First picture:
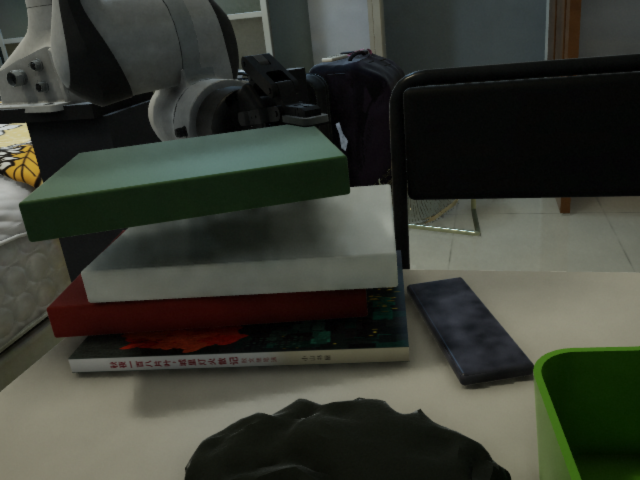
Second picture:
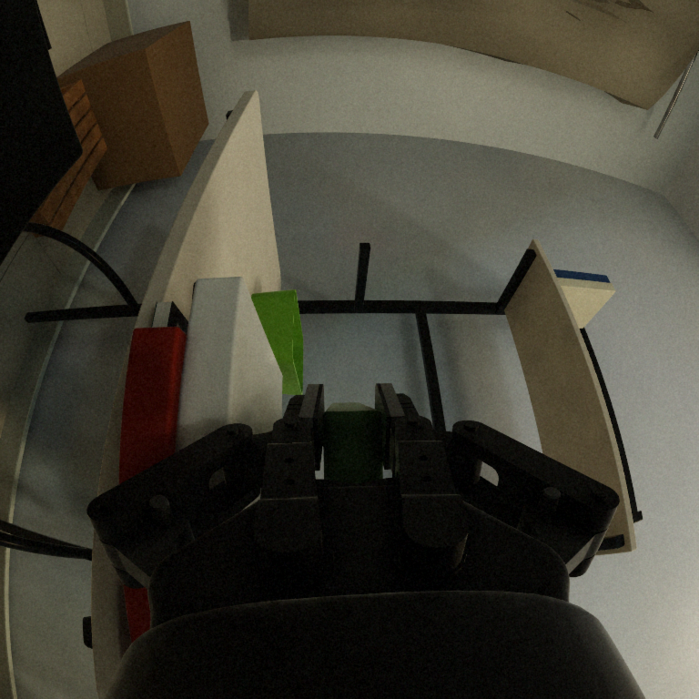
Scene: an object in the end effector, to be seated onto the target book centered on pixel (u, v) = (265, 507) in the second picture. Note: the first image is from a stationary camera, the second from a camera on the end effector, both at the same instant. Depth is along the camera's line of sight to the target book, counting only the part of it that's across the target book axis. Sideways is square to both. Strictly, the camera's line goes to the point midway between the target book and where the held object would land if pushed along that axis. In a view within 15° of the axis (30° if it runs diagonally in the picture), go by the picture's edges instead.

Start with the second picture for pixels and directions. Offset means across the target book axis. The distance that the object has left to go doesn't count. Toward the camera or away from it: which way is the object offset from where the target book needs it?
Away
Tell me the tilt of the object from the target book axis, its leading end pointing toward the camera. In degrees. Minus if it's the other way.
-1
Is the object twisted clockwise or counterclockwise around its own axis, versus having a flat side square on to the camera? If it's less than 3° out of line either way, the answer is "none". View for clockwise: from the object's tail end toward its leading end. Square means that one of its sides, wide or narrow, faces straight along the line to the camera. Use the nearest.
Counterclockwise
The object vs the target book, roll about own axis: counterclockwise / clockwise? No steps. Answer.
Counterclockwise
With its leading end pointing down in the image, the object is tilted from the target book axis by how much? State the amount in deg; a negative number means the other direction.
-1
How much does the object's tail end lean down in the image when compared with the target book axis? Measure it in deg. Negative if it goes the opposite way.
1
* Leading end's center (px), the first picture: (199, 187)
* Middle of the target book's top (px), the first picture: (254, 222)
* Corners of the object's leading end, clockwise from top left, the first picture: (85, 182), (314, 149), (351, 194), (28, 243)
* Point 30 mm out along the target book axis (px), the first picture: (248, 182)
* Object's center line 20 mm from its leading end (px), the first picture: (193, 158)
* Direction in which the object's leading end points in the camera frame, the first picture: [0.11, 0.93, 0.34]
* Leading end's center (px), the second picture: (331, 549)
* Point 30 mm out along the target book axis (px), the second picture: (319, 507)
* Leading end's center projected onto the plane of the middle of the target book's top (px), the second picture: (273, 548)
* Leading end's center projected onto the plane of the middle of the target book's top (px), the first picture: (208, 236)
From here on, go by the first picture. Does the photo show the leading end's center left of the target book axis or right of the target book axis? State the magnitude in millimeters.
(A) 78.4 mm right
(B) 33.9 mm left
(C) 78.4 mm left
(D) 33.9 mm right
B
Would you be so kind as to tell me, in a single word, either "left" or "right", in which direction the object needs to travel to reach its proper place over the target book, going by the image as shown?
right
